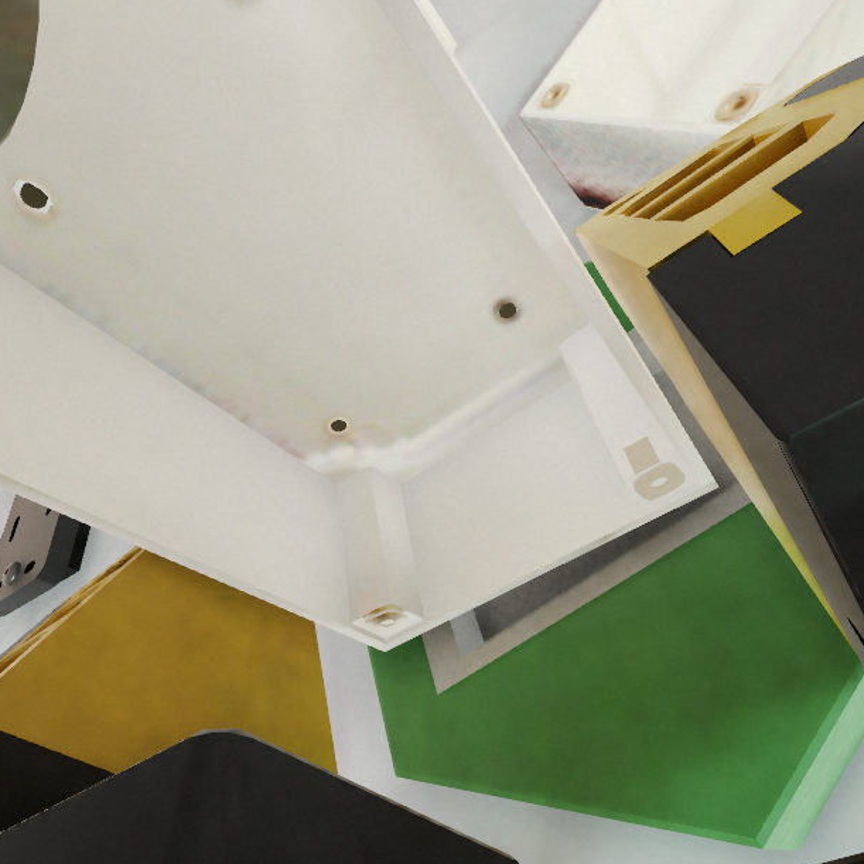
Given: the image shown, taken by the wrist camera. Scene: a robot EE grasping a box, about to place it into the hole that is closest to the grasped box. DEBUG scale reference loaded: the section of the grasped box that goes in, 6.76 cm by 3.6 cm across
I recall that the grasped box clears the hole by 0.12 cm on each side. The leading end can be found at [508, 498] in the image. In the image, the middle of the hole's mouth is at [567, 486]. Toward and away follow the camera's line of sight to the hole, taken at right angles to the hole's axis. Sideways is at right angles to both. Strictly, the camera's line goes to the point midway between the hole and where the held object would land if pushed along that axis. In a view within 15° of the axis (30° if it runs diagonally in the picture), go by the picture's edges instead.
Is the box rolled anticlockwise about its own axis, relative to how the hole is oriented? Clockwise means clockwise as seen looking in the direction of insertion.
No

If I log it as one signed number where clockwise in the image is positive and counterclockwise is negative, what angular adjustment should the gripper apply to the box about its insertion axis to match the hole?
-6°

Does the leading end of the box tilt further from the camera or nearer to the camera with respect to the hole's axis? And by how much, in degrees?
Further, 1 deg

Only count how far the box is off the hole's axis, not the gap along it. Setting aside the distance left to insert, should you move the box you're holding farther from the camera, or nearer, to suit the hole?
Nearer

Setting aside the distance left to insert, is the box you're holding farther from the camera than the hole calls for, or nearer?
Farther

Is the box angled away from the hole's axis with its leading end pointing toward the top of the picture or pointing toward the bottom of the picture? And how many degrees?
Down, 3 deg
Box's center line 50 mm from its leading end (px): [330, 351]
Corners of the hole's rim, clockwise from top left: [415, 512], [672, 317], [789, 449], [461, 656]
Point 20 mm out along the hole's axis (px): [514, 443]
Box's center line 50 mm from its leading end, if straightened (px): [315, 363]
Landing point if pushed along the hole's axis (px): [535, 517]
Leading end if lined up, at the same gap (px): [541, 465]
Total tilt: 3 deg
